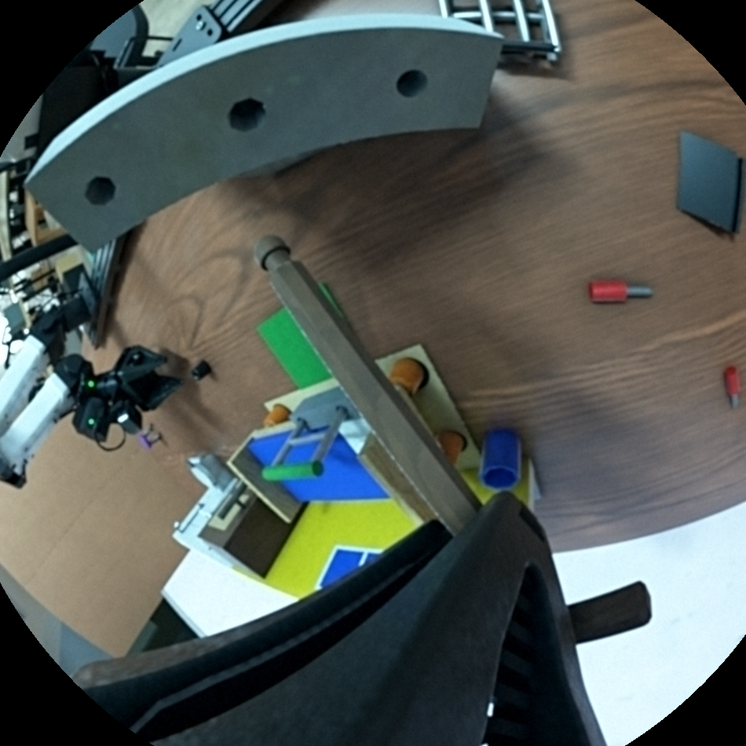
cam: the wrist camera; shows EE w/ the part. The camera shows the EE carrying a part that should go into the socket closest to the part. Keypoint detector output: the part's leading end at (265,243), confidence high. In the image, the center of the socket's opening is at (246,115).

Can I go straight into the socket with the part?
Not yet. Swing the part's rear end 15.1° to the left, pivoting on its leading end. Shift the part 7 mm toward the viewer. Then push it straight in.

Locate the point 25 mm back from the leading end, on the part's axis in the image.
(318,319)

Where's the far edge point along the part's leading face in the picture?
(267,252)

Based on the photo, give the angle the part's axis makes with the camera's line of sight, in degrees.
49.0°

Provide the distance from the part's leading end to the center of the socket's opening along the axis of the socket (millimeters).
66 mm

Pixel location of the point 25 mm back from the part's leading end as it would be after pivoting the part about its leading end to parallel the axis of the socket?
(288,331)

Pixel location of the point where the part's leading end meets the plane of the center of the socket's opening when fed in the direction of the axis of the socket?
(244,130)
